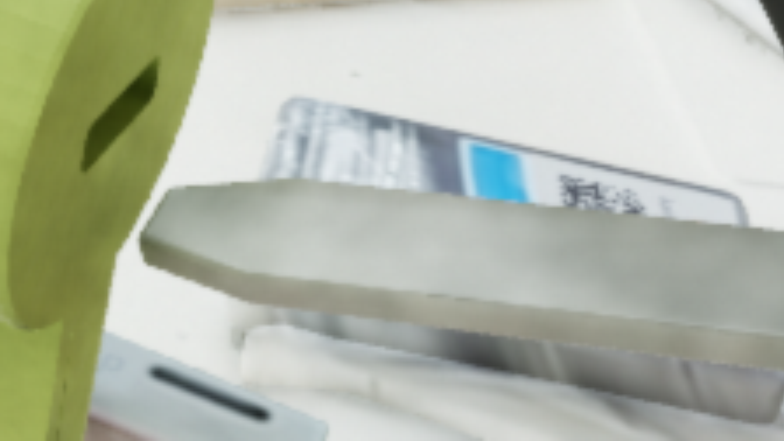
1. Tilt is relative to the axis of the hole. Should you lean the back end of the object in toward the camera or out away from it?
away

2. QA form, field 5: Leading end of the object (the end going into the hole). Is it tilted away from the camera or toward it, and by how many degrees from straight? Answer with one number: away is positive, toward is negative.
13°

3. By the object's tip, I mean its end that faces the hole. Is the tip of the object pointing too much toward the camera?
No

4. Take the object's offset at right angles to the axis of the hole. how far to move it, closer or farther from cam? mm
closer, 6.1 mm

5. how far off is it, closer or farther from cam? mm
farther, 6.1 mm

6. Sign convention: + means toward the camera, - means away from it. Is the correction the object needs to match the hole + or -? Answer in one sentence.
The correction is +.

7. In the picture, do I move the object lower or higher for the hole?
Move it higher in the picture.

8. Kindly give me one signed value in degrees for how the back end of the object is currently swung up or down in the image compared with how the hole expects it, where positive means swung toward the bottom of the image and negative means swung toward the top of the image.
-13°

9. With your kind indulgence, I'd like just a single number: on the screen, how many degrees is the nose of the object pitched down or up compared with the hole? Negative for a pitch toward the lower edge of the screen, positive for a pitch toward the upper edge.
-13°

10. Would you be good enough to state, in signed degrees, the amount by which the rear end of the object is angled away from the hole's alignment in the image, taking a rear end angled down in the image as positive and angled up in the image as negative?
-13°

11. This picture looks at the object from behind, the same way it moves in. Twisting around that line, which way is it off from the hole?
Counterclockwise.

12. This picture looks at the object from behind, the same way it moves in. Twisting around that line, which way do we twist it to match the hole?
Clockwise.

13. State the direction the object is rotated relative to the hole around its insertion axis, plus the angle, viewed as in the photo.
counterclockwise, 11°
